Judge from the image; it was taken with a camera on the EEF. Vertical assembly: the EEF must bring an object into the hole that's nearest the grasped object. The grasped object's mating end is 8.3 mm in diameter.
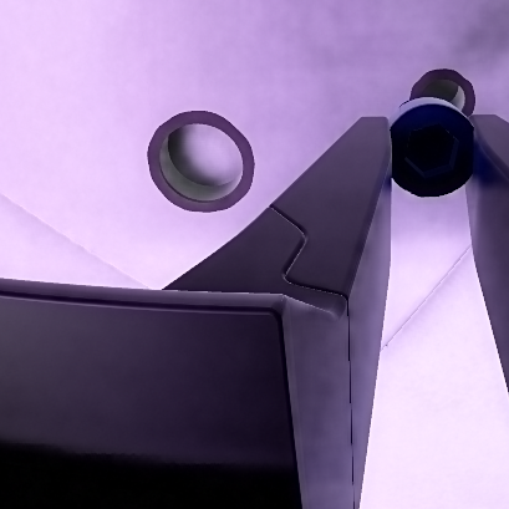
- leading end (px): [417, 122]
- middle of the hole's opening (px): [442, 101]
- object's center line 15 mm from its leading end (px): [424, 136]
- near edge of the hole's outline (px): [436, 80]
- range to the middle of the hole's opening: 14.5 cm
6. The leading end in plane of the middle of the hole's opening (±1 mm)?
no
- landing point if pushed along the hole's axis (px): [410, 94]
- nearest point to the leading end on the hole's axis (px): [452, 130]
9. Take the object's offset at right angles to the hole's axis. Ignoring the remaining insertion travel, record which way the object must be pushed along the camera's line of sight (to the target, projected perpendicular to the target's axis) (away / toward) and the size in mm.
Away, 3.2 mm
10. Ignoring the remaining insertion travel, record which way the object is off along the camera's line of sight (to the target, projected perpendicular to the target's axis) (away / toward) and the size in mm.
Toward, 3.2 mm
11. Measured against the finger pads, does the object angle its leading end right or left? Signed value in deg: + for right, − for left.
-0.1
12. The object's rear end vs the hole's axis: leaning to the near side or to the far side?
near side
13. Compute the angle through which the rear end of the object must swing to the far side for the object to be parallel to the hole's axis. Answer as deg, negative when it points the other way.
12.0
